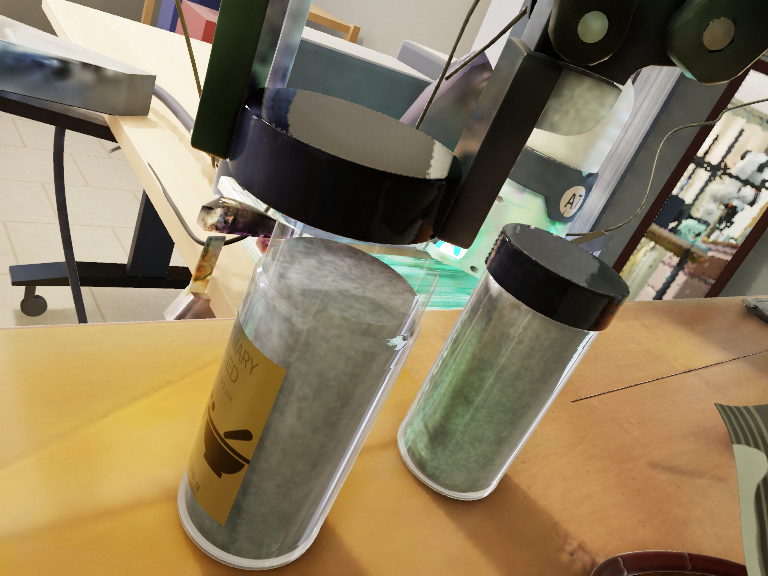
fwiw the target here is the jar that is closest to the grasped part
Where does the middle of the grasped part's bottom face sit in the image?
(339, 190)

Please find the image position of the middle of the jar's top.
(347, 277)

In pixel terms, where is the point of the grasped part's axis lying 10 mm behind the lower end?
(353, 143)

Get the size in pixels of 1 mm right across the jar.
4.3

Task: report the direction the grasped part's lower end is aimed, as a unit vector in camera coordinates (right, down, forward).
[-0.32, 0.83, 0.46]

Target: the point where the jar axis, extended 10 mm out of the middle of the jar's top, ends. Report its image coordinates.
(363, 240)

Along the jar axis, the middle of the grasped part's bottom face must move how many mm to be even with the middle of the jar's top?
21.8 mm

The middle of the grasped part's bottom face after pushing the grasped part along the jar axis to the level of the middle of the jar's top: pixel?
(304, 278)

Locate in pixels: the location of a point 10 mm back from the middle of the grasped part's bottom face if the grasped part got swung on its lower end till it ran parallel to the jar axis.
(356, 144)

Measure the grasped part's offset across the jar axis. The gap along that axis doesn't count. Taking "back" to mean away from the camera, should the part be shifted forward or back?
back

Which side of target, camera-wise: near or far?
Near.

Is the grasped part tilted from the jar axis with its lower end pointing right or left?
Right

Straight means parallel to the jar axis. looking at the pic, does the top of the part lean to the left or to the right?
left

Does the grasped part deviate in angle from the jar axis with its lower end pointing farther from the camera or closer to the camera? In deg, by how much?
1.6° farther

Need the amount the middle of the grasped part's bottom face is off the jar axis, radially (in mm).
12.5
